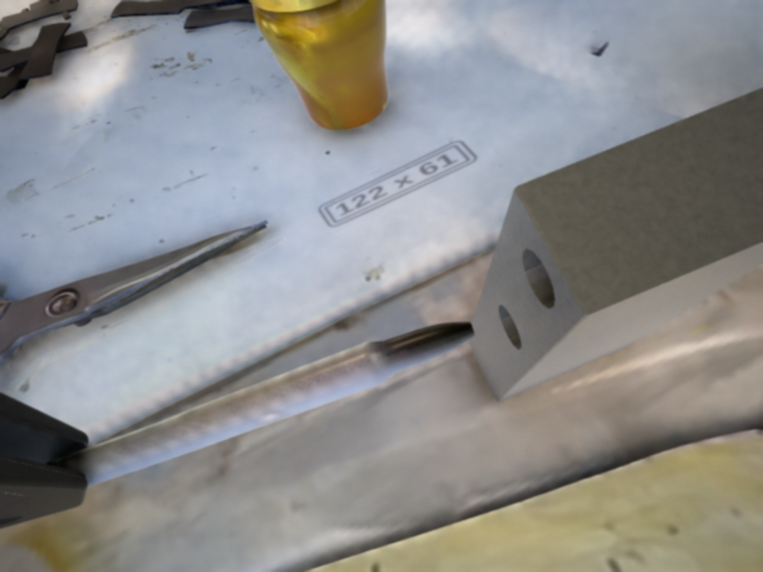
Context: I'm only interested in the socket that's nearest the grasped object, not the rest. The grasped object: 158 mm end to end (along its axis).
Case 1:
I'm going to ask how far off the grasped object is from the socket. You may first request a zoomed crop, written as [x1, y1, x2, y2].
[340, 180, 580, 420]
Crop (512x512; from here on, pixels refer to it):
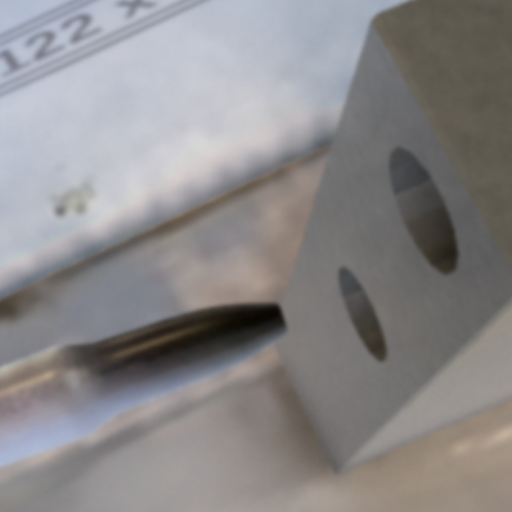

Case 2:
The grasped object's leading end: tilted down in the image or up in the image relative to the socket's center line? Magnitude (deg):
3° down

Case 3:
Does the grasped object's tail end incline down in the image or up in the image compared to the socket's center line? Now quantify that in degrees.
3° up

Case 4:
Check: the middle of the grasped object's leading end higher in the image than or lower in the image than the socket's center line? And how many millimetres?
2.8 mm higher

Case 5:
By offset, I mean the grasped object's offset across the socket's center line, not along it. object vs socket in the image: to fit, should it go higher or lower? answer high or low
low

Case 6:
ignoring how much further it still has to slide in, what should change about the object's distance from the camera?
make it farther

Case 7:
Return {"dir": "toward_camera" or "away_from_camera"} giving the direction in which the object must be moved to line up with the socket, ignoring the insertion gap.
{"dir": "away_from_camera"}

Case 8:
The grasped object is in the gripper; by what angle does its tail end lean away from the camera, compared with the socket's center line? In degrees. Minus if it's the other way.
4

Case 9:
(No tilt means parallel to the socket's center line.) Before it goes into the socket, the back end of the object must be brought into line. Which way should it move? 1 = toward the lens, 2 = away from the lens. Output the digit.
1

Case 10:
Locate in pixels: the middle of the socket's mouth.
(361, 314)

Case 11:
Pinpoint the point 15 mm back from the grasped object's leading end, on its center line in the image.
(150, 364)

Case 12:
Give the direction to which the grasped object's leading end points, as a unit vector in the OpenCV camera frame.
[0.94, -0.33, -0.02]

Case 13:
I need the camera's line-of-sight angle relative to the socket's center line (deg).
76

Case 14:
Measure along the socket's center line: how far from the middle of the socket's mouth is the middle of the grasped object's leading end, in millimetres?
8.4 mm
